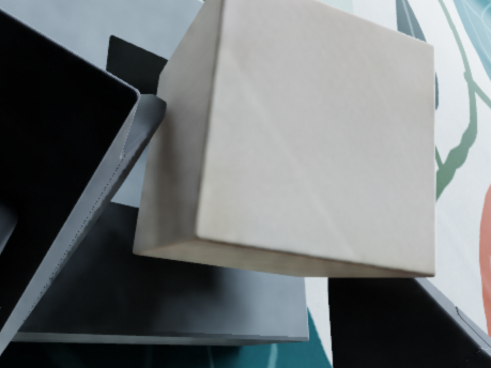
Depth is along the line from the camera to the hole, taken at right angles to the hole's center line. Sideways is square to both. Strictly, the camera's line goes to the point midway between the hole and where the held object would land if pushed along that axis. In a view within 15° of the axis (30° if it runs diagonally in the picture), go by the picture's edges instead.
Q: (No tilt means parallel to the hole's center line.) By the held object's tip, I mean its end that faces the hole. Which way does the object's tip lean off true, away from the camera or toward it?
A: Away
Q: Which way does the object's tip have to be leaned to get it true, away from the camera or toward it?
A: Toward
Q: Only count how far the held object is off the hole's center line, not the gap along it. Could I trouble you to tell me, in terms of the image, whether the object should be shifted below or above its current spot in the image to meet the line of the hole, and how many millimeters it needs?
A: Above, 18.0 mm
